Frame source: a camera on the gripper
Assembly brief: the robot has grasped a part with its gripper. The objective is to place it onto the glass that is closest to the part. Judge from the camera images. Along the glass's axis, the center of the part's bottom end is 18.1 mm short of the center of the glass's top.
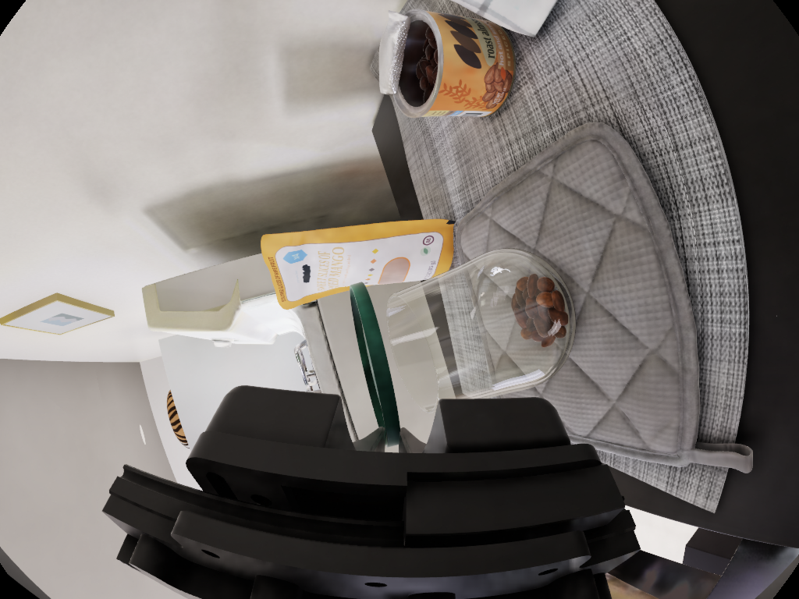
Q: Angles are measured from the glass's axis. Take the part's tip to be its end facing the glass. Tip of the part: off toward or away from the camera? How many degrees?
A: Toward, 6°

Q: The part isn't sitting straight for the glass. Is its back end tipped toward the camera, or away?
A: Away

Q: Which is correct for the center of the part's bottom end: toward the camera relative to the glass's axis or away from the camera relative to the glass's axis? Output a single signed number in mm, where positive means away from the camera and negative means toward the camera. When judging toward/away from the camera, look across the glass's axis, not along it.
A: -0.9

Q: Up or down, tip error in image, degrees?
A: Down 5°

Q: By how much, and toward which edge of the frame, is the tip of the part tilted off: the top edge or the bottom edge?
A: 5° toward the bottom edge

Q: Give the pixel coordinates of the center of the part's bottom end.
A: [378, 363]

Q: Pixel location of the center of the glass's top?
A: [408, 354]

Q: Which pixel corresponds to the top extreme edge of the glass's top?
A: [389, 294]

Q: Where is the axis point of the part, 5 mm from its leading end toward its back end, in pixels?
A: [369, 365]

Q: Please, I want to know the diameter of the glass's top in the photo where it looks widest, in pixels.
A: 126 px

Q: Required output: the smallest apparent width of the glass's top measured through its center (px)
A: 37 px

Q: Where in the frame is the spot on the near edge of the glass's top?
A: [429, 347]

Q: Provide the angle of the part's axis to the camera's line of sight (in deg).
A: 85°

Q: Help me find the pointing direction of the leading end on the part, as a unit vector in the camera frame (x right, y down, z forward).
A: [0.96, -0.19, 0.19]

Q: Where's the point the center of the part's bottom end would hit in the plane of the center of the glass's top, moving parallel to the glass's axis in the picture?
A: [408, 353]

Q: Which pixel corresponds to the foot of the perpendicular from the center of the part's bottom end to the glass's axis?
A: [377, 364]
